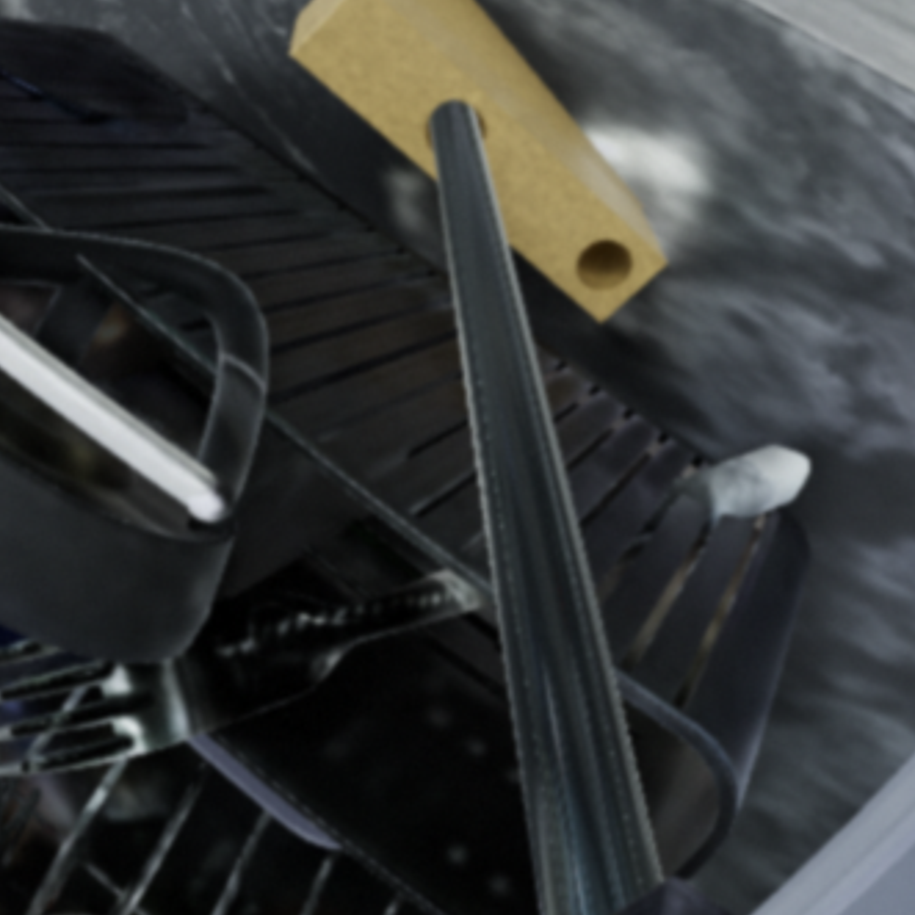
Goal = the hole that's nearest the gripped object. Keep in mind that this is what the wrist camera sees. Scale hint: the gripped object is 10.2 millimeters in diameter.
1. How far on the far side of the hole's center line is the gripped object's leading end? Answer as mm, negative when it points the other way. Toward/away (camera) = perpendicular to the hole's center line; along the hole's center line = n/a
-7
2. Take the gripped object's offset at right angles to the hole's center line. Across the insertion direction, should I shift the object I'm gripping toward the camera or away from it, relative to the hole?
I should shift it away from the camera.
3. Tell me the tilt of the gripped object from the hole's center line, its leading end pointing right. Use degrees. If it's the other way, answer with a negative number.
0
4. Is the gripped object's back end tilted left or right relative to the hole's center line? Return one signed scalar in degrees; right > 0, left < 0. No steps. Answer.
0
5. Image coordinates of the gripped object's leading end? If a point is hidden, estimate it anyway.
[453, 122]
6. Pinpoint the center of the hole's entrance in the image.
[455, 132]
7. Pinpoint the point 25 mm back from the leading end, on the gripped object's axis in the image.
[461, 166]
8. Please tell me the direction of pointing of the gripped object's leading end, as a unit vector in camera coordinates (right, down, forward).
[-0.06, -0.40, 0.91]
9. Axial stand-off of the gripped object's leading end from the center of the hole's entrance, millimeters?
11 mm
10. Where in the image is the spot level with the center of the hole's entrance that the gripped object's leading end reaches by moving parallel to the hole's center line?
[449, 104]
